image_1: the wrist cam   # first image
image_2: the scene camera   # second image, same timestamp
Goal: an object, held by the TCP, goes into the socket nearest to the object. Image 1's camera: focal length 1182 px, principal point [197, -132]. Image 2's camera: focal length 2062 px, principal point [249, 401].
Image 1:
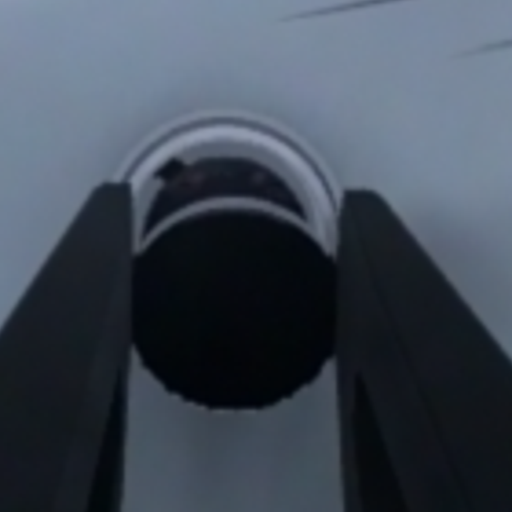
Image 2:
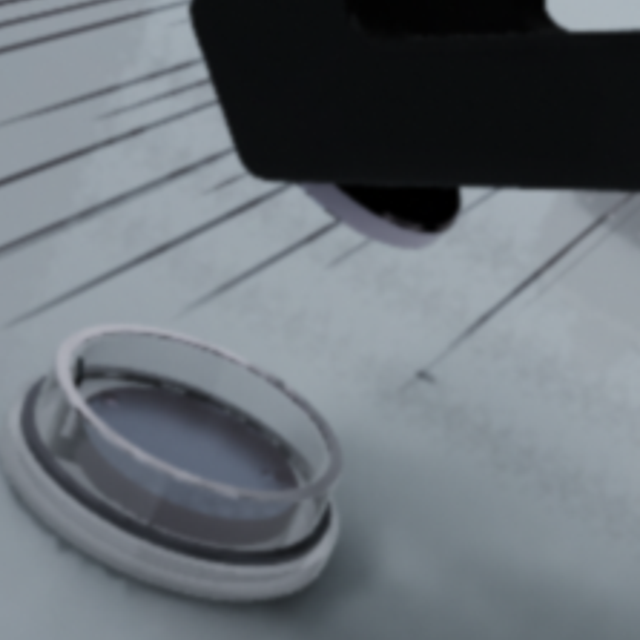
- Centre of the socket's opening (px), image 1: [224, 241]
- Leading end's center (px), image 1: [233, 295]
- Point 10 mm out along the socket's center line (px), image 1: [226, 252]
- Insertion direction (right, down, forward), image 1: [0.01, 0.19, 0.98]
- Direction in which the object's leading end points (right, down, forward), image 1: [0.01, -0.16, 0.99]
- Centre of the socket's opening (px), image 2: [201, 407]
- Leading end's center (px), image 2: [339, 155]
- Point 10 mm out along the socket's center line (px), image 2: [246, 305]
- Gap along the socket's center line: 25 mm
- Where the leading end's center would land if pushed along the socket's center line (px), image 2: [221, 419]
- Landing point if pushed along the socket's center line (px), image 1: [227, 259]
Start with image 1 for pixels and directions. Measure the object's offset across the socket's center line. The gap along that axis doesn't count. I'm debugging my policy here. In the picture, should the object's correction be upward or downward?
Upward
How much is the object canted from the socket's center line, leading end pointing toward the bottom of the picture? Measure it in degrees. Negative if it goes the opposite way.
-20
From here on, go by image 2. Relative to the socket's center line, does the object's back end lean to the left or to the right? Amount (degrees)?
Right, 18°
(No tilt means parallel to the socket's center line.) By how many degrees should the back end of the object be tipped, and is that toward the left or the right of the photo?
18°, toward the left.
